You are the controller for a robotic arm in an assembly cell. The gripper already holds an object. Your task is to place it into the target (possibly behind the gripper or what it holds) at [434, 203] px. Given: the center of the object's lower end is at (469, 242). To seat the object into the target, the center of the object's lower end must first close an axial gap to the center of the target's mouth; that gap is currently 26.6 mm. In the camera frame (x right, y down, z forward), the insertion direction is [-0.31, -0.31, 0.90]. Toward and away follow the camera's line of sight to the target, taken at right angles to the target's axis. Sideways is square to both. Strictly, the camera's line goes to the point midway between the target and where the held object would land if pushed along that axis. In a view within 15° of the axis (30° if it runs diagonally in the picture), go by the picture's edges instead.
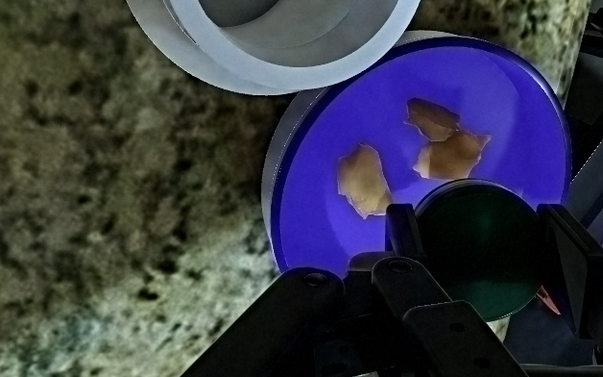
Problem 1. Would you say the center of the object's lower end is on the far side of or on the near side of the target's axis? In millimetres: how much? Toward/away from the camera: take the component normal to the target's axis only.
near side, 1.0 mm
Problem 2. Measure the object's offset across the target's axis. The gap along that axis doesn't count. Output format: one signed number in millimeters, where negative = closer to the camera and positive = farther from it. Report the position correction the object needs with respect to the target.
1.0
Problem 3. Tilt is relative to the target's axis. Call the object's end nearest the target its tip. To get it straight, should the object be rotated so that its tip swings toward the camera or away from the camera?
Toward the camera
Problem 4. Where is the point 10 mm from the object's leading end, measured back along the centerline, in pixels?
(477, 251)
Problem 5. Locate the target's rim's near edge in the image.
(327, 104)
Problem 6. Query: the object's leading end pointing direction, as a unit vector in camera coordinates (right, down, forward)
[0.02, -0.07, 1.00]
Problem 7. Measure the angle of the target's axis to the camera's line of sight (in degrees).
38°
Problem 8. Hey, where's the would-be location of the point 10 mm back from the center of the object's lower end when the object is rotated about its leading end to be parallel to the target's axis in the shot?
(487, 259)
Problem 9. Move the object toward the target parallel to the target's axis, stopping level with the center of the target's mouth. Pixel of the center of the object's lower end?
(429, 205)
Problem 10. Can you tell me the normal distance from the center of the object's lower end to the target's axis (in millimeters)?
1.9 mm
